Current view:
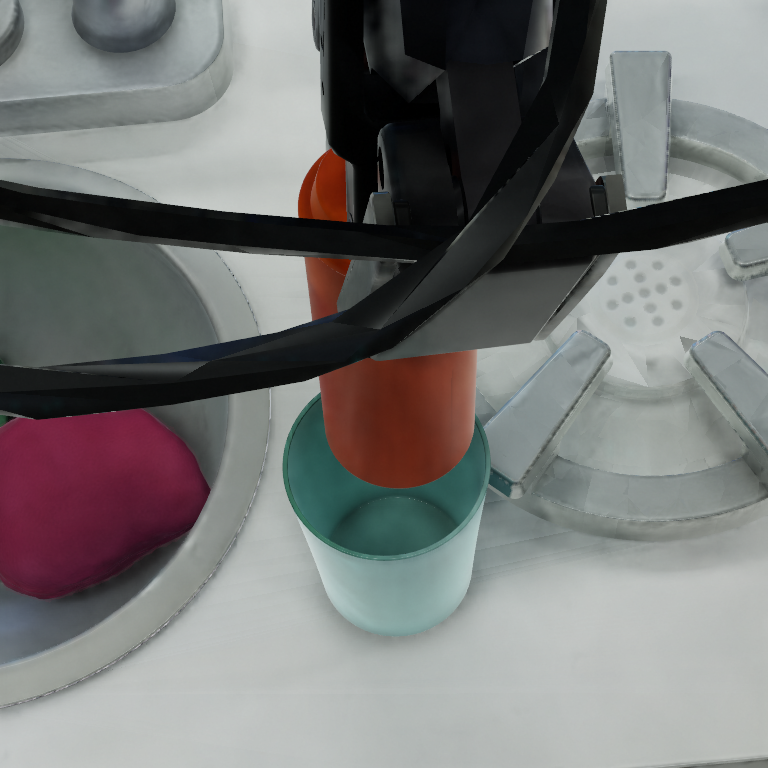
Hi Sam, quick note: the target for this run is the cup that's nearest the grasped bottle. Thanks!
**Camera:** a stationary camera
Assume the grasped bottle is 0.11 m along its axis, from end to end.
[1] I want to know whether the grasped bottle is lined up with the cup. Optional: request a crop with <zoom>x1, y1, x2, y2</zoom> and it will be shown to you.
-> <zoom>100, 160, 560, 620</zoom>
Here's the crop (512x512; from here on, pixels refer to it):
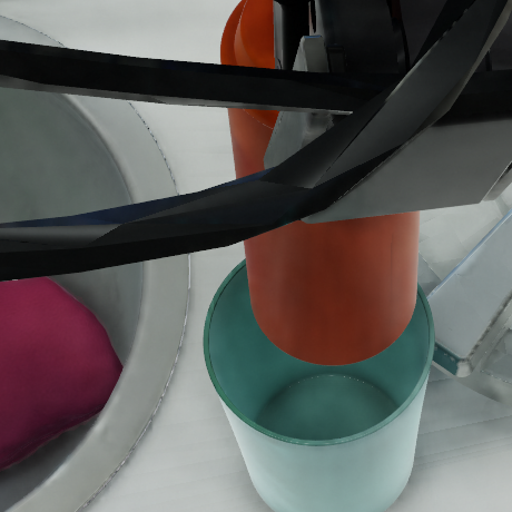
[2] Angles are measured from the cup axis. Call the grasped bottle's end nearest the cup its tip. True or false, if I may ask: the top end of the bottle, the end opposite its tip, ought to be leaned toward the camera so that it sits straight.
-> True
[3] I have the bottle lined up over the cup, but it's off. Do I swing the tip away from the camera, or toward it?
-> Away from the camera.
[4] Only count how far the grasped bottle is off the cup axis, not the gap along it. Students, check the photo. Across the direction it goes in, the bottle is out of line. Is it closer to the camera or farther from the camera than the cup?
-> Farther
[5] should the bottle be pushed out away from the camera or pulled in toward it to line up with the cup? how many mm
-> pulled in toward the camera, 7.0 mm
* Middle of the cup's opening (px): [318, 336]
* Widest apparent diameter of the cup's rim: 221 px
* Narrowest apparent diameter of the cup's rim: 201 px
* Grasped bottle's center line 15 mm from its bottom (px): [332, 257]
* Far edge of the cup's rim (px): [310, 237]
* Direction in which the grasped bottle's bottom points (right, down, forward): [0.03, 0.51, 0.86]
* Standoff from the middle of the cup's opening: 4.0 mm
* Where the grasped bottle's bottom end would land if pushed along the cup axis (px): [334, 303]
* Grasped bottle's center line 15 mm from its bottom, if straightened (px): [331, 263]
